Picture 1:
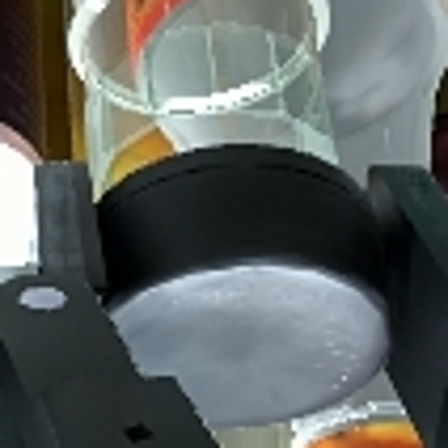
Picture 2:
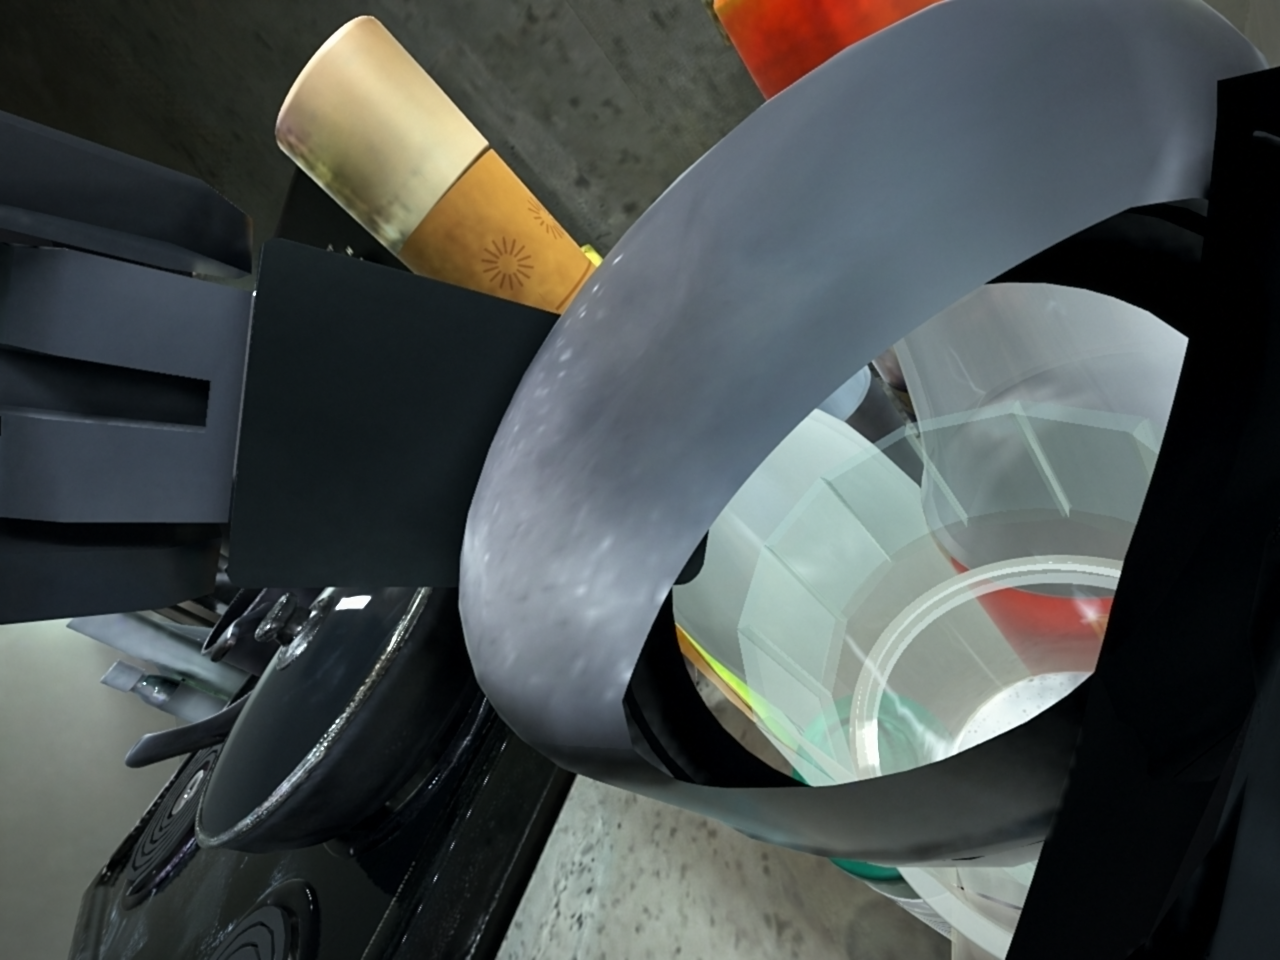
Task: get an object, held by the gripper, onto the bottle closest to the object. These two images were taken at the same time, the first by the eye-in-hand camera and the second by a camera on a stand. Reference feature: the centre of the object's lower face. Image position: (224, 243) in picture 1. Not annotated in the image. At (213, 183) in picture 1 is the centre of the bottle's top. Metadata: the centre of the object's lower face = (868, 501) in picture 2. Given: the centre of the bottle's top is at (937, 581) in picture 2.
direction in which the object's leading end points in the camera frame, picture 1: [0.03, -0.73, 0.68]

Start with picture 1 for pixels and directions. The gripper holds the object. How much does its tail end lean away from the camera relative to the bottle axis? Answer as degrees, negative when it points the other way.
-8

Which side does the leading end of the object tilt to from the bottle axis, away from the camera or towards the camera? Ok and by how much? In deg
away, 8°
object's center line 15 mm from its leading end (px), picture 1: (237, 334)

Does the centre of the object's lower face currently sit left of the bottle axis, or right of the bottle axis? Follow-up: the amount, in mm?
right, 0.4 mm
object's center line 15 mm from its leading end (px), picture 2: (719, 365)

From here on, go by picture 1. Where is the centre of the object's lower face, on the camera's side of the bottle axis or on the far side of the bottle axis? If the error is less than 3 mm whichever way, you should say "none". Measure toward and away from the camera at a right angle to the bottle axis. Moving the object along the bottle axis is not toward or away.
none
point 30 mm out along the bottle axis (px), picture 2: (683, 255)
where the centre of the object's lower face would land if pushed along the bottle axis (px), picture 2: (931, 581)
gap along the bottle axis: 10.0 mm
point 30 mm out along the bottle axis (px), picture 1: (239, 378)
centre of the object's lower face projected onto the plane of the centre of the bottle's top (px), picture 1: (216, 182)

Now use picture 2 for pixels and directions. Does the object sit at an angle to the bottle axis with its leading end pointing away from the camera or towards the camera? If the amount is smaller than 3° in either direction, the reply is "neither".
away

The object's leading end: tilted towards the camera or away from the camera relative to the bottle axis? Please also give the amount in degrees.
away, 5°
